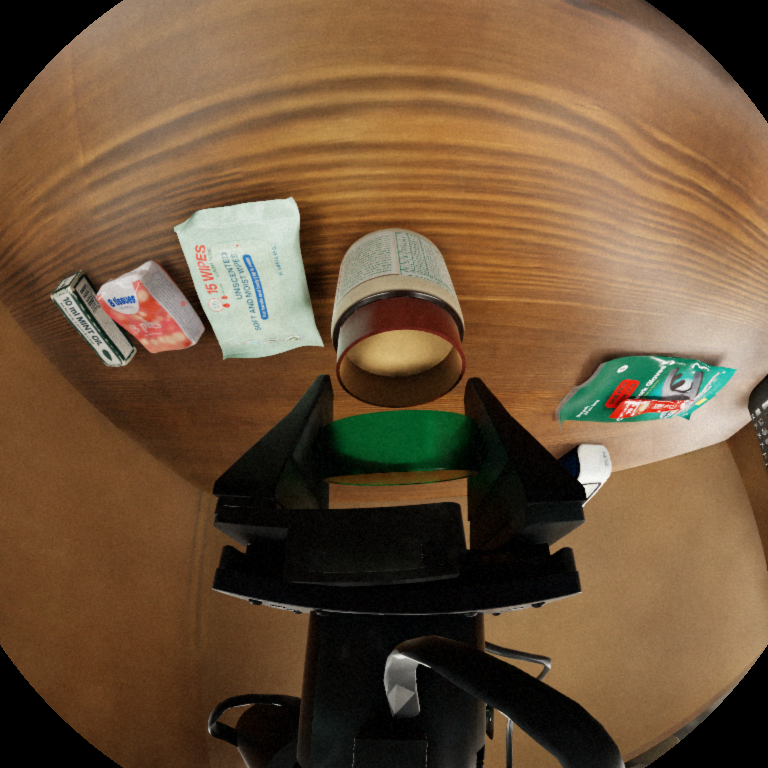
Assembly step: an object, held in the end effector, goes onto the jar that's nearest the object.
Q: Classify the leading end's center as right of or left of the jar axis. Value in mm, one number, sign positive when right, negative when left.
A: -2.8
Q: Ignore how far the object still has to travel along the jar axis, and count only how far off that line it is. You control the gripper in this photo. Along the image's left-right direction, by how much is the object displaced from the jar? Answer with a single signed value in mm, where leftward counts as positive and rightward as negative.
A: +2.8 mm
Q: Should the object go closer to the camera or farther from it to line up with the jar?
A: Closer
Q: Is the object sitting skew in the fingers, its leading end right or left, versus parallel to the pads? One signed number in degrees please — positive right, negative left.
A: -3.0
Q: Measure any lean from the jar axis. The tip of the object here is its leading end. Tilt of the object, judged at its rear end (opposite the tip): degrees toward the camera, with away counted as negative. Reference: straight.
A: -13.6°
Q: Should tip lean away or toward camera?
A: away
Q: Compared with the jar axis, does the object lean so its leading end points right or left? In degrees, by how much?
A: Right, 1.1°
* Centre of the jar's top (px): (401, 373)
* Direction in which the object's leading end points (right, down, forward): [-0.03, -0.93, 0.38]
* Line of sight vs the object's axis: 76.8°
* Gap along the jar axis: 25.3 mm
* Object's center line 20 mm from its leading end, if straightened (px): (402, 476)
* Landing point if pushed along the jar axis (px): (396, 385)
